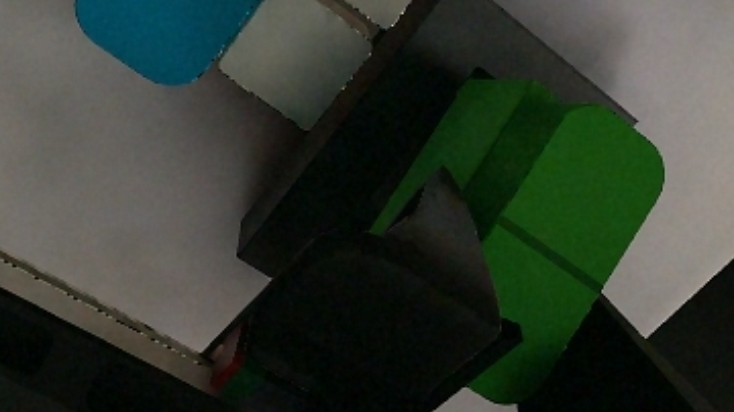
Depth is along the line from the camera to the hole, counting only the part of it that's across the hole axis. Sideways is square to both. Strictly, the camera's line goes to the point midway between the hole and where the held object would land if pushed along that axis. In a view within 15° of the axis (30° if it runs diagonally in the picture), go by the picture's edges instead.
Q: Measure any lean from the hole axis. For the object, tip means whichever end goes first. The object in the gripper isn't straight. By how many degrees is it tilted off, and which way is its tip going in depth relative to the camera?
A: 9°, tip away from the camera
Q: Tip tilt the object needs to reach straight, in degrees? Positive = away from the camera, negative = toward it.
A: -9°
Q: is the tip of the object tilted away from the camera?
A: yes
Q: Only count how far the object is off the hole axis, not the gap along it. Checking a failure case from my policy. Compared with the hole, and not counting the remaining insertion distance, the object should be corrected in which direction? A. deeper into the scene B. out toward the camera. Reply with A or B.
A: A
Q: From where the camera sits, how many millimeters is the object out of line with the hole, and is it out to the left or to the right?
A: 1.2 mm, to the left
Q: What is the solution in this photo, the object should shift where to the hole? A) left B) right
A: B
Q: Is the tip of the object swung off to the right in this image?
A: No.
